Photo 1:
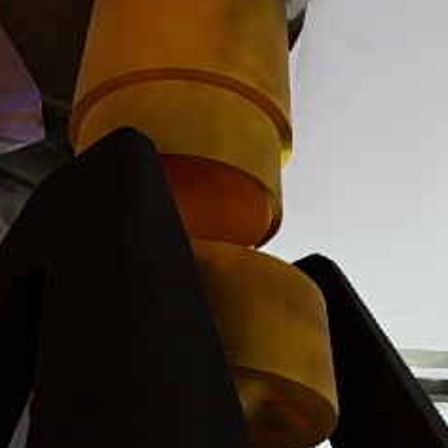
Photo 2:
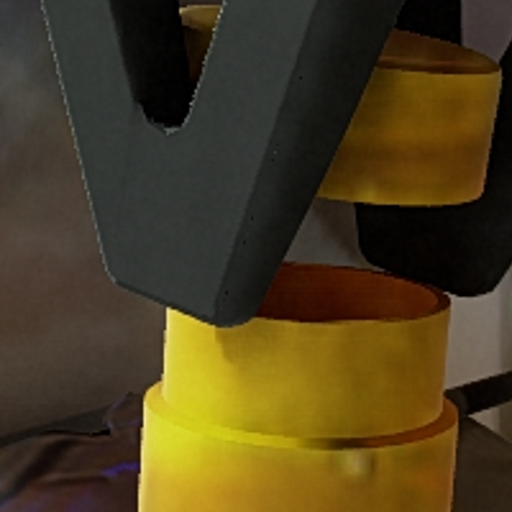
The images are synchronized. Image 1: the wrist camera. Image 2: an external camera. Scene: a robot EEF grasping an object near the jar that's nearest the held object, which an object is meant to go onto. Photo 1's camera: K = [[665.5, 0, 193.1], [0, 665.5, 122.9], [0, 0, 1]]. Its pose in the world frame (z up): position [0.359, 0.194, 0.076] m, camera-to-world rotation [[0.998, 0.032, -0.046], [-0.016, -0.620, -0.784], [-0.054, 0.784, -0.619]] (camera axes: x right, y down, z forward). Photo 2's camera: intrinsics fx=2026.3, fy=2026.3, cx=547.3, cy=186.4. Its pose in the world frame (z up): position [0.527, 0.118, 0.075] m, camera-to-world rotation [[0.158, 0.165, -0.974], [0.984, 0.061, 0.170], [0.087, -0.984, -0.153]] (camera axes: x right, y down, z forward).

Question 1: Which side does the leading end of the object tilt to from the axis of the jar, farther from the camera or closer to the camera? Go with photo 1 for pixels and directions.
farther
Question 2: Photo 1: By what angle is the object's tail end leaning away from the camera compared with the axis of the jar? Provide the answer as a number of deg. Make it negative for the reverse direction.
-5
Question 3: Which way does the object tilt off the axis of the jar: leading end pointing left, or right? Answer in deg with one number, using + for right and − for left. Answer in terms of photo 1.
-2
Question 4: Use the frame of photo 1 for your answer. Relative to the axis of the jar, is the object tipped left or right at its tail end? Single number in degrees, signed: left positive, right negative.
-2
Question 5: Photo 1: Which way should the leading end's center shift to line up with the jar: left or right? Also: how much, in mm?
2.1 mm left
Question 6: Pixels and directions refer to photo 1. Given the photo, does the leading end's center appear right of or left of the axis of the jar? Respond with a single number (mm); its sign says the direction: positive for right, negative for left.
2.1
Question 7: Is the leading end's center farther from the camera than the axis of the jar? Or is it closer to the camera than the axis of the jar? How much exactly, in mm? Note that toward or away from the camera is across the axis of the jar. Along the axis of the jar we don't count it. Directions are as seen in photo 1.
0.2 mm farther
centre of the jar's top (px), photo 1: (174,216)
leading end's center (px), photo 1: (185,315)
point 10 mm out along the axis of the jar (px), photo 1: (167,299)
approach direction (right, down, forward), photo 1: [0.05, -0.78, 0.62]
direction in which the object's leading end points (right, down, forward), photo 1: [0.02, -0.73, 0.68]
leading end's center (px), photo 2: (318,164)
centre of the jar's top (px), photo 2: (311,291)
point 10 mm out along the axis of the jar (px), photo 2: (319,178)
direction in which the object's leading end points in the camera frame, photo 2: [-0.17, 0.97, 0.17]
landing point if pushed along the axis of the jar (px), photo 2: (308,295)
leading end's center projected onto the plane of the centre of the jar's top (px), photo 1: (192,218)
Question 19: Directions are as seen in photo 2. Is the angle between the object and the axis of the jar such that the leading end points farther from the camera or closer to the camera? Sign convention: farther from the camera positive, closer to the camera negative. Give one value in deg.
2
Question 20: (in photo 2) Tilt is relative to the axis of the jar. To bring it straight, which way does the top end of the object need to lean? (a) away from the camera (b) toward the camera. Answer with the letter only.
a
